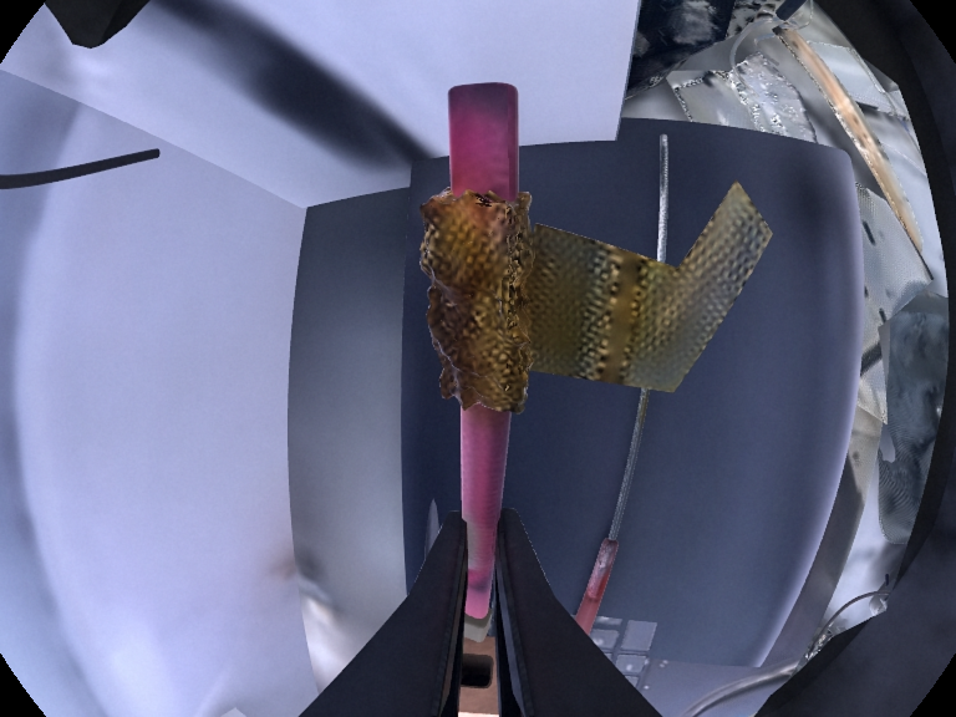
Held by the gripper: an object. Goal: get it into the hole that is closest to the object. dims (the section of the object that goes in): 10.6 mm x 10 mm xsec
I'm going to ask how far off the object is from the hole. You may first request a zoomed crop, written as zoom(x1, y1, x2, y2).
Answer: zoom(390, 567, 540, 717)
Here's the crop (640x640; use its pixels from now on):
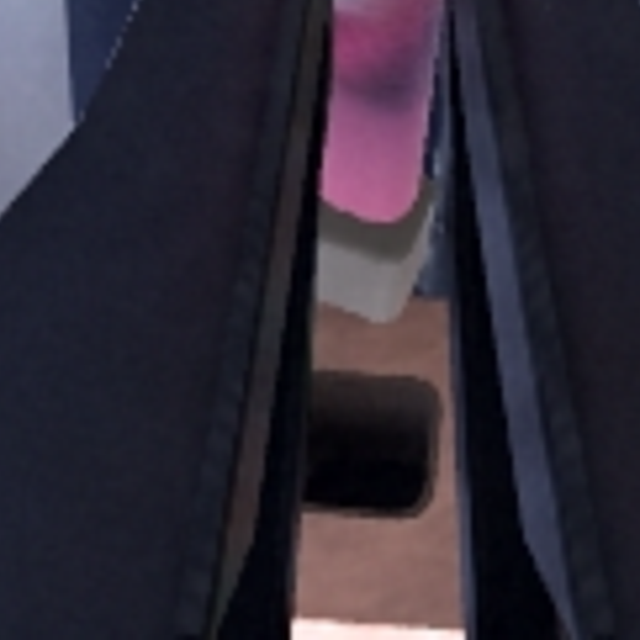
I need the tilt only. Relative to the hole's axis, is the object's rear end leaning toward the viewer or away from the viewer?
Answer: toward
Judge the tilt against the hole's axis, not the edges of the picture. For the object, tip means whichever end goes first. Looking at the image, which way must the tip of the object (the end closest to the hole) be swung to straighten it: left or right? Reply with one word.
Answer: right
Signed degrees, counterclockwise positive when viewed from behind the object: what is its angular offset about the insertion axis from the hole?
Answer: -18.0
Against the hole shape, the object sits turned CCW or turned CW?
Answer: CW
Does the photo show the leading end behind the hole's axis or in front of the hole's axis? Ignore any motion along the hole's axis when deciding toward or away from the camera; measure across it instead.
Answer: behind
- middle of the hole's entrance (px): [352, 443]
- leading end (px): [365, 272]
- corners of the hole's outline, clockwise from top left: [285, 374], [435, 385], [422, 513], [266, 500]
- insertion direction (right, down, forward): [0.04, 0.88, 0.47]
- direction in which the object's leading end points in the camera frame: [-0.02, 0.84, 0.54]
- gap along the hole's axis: 17 mm
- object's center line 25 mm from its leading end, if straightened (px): [354, 174]
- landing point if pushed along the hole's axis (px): [372, 324]
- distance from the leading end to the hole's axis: 15 mm
